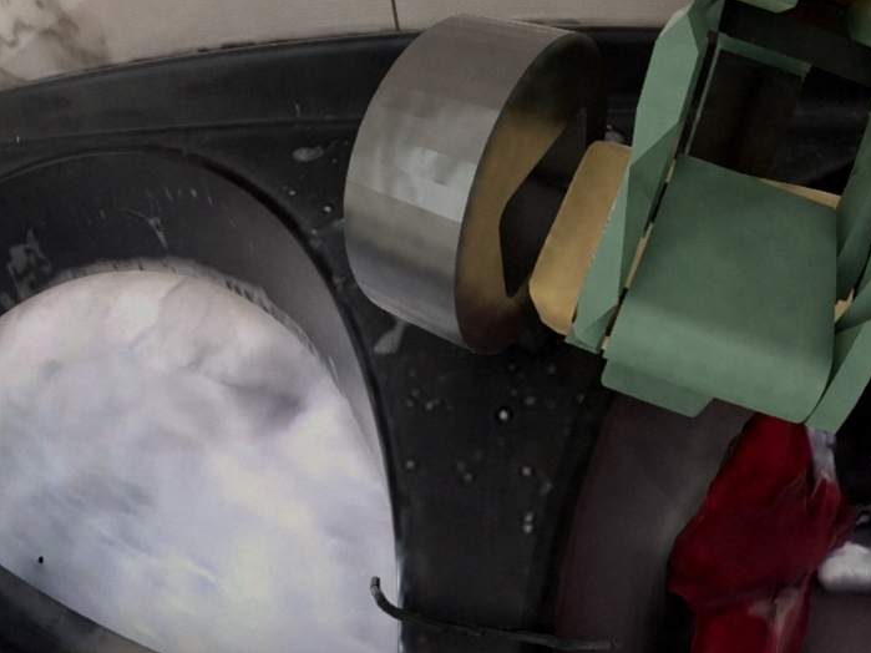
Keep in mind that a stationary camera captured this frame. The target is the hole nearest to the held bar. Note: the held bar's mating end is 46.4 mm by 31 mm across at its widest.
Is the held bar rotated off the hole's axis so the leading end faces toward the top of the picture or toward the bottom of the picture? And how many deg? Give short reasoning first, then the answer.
Leading end at (562, 232)
50 mm back along its center line: (752, 286)
If it were straight, that would be at (750, 294)
The difference has a component of 7.4 px toward the top of the picture
At about 4.14 px/mm, that's 7.4 / 4.14 = 1.8 mm
Its back end leans asin(1.8 / 50) = 2° that way, so its leading end points toward the bottom of the picture
=> 2° down
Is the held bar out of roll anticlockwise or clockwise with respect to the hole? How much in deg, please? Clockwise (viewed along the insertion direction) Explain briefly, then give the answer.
Across its leading end, its midline runs from (531, 306) to (590, 166)
Matched to the hole, that would run from (528, 293) to (590, 182)
So it's rolled about 17° anticlockwise
=> 17° anticlockwise
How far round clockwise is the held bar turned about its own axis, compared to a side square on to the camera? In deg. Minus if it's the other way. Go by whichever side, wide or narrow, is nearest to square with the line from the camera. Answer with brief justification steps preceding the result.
Across its leading end, its midline runs from (531, 306) to (590, 166)
Square to the camera, that would run from (538, 311) to (585, 153)
So it's rolled about 24° clockwise
=> 24
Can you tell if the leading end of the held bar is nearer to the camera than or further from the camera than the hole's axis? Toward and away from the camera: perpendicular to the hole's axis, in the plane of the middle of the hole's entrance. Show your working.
Leading end at (562, 232), hole at (548, 199)
Gap along the axis ≈ 3.9 mm
Pushed straight in, it lands at (548, 228)
Its miss has a component of 9.0 px further from the camera
Scale that way ≈ 1.25 px/mm
Offset = 9.0 / 1.25 = 7.2 mm
=> Further
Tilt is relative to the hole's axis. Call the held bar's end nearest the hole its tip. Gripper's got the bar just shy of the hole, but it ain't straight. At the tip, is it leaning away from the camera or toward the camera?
Toward
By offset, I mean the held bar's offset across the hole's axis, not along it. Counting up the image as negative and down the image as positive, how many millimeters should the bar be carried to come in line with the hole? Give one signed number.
-6.8 mm
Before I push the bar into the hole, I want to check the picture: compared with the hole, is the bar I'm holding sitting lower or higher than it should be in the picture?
lower
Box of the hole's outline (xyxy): [496, 98, 587, 307]
